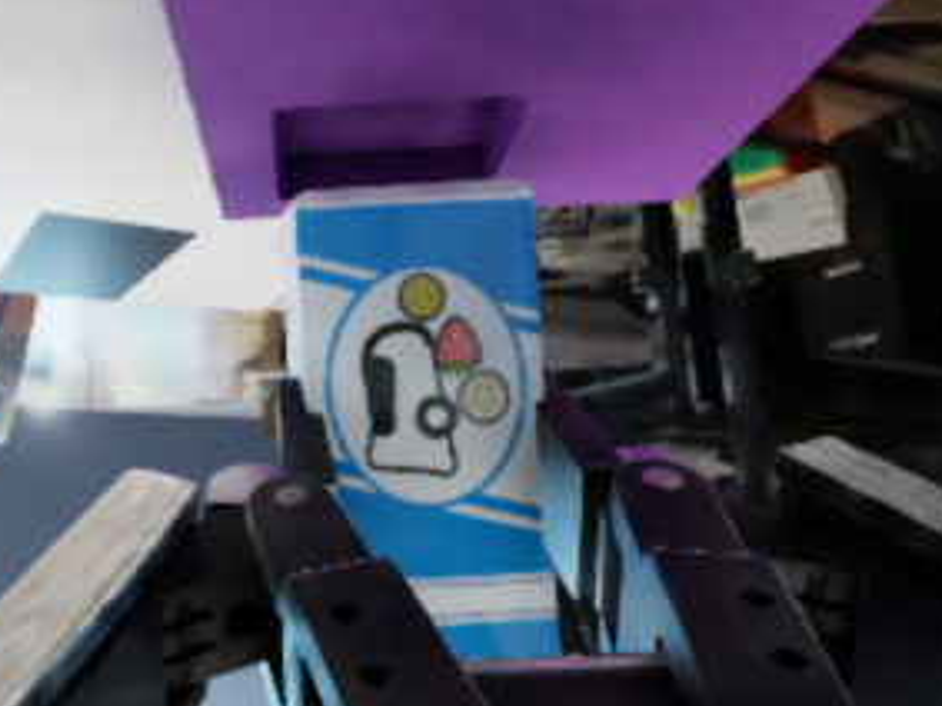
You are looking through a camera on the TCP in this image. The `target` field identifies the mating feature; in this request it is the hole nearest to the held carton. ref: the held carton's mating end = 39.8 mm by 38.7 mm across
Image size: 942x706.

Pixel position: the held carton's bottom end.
(391, 196)
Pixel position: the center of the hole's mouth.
(390, 155)
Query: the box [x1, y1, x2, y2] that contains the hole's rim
[268, 93, 535, 202]
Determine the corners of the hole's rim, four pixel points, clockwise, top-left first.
(268, 108), (535, 93), (488, 193), (278, 202)
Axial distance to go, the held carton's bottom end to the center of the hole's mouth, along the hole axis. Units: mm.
7.8 mm
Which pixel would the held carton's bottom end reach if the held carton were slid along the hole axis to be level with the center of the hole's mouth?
(389, 155)
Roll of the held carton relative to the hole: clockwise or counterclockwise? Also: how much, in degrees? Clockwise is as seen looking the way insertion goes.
5° clockwise
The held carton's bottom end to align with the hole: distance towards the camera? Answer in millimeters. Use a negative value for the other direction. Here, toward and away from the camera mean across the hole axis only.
0.3
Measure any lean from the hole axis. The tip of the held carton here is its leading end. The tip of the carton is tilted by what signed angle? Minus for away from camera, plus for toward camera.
+15°
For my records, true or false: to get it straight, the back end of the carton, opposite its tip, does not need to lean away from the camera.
True
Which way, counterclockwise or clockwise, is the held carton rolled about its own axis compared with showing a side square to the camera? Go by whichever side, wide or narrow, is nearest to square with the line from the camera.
clockwise
